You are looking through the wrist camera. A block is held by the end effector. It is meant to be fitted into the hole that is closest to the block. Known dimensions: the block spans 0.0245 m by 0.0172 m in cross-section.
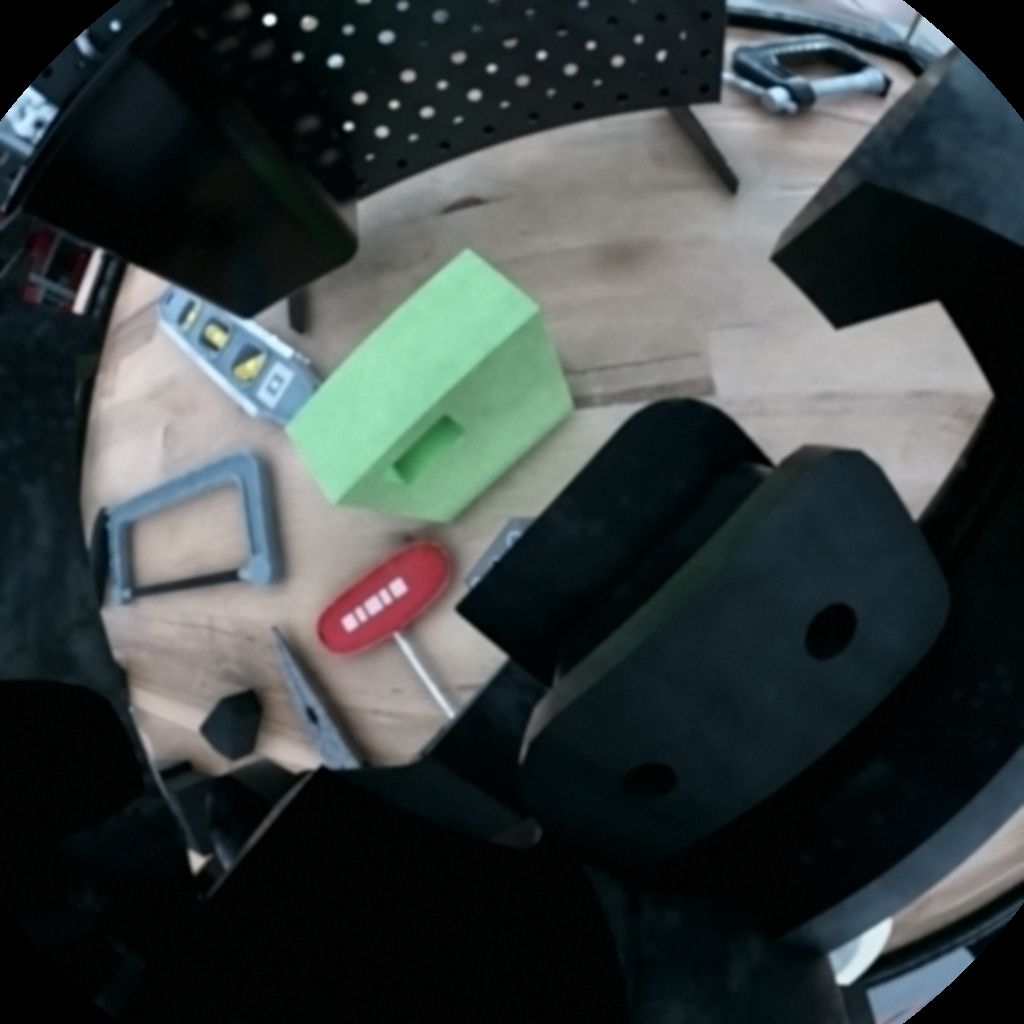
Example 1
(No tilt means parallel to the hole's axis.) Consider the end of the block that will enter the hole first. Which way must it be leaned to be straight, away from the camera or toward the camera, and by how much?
Toward the camera, 12°
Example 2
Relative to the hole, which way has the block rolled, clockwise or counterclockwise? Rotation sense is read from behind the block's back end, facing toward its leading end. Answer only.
Counterclockwise
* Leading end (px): (504, 547)
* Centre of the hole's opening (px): (425, 452)
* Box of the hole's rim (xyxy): [379, 413, 467, 486]
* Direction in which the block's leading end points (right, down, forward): [-0.60, -0.69, 0.41]
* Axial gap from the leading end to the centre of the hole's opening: 36.7 mm
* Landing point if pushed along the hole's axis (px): (425, 451)
